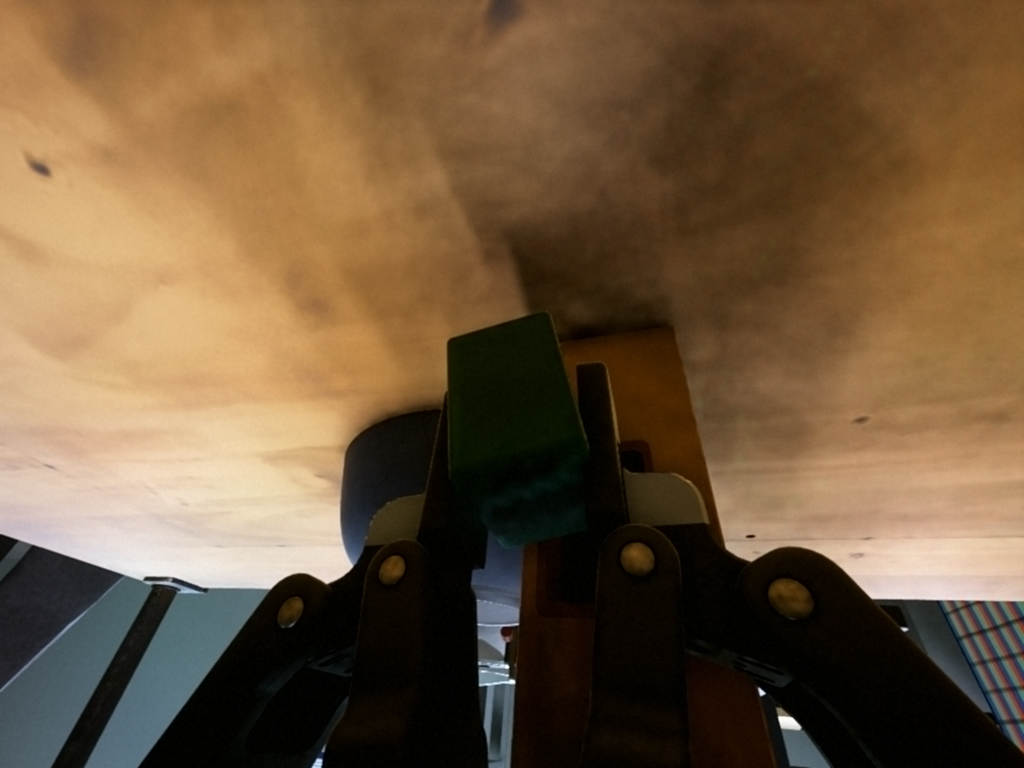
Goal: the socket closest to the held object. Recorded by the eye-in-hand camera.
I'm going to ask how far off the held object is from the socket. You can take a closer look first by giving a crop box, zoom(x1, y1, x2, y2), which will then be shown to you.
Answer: zoom(350, 350, 750, 750)
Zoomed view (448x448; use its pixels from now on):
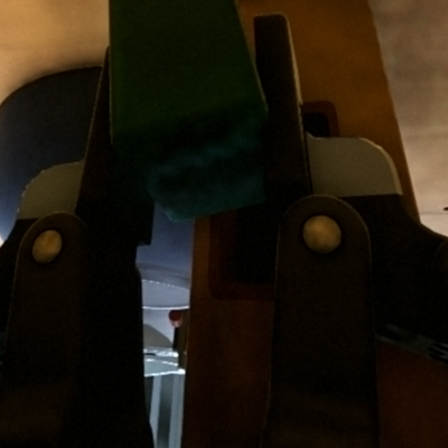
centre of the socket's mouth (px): [276, 190]
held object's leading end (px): [214, 132]
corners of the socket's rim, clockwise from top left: [222, 119], [327, 111], [349, 284], [217, 282]
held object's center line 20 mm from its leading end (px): [194, 84]
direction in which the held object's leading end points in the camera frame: [0.27, 0.63, 0.73]
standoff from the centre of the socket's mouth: 13.0 mm
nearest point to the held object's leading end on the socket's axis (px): [268, 166]
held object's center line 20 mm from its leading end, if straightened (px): [192, 85]
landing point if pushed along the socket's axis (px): [226, 156]
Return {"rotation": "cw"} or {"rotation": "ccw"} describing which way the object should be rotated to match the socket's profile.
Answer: {"rotation": "cw"}
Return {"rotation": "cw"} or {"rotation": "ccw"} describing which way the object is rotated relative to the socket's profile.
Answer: {"rotation": "ccw"}
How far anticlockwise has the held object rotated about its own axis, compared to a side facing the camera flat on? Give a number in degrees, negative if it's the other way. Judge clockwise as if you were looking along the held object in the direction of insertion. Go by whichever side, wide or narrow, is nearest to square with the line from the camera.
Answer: -11
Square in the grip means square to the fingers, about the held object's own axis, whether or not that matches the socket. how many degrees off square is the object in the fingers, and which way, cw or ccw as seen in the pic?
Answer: 10° ccw
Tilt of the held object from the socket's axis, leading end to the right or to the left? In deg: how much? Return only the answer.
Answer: 1° left
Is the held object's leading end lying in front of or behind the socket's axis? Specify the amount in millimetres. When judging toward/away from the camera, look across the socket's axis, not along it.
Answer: 13.0 mm behind
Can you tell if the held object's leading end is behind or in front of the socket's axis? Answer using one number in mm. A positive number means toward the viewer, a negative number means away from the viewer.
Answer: -13.0
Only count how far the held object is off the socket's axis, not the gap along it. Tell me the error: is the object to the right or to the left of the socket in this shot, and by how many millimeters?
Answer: To the left, 8.2 millimeters
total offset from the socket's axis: 15.4 mm
